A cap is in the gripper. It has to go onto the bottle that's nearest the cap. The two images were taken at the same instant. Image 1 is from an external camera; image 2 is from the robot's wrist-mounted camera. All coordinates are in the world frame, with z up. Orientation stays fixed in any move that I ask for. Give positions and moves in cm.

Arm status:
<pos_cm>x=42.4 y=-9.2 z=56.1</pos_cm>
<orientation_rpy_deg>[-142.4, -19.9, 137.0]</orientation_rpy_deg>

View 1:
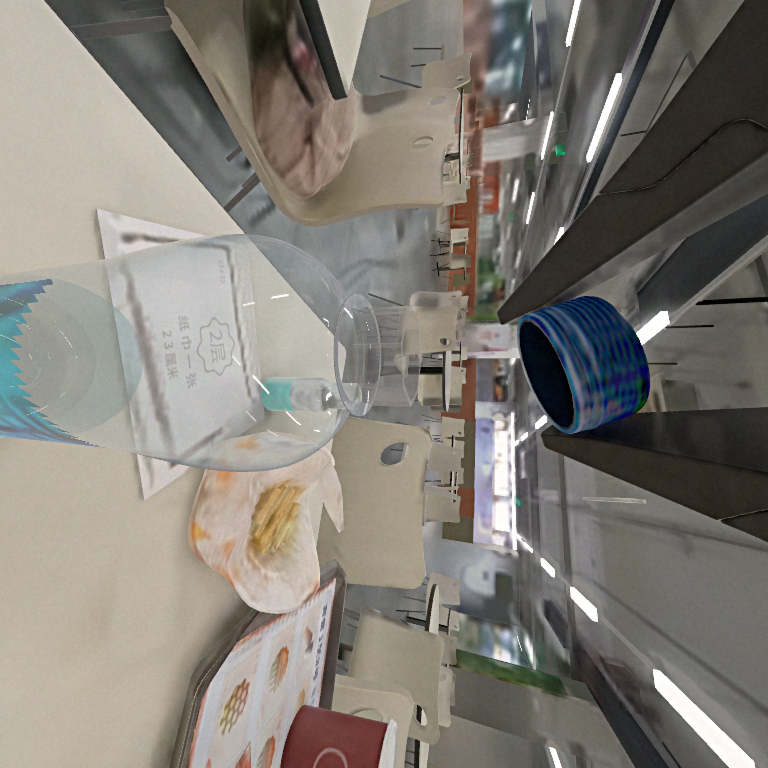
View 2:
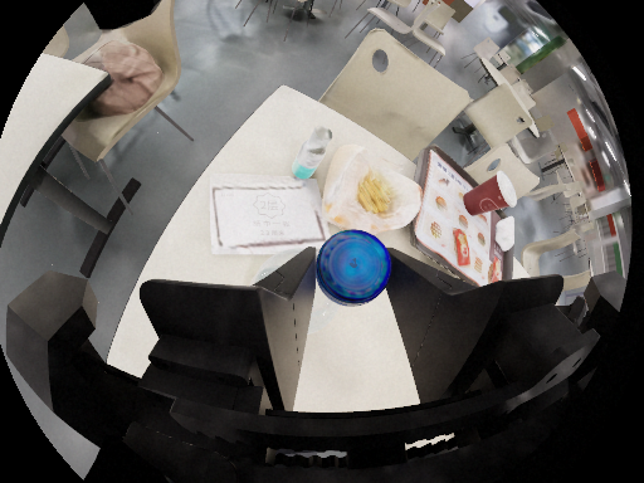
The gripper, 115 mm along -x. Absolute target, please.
x=30.9 y=-9.2 z=56.1

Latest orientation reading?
[-142.4, -19.9, 137.0]
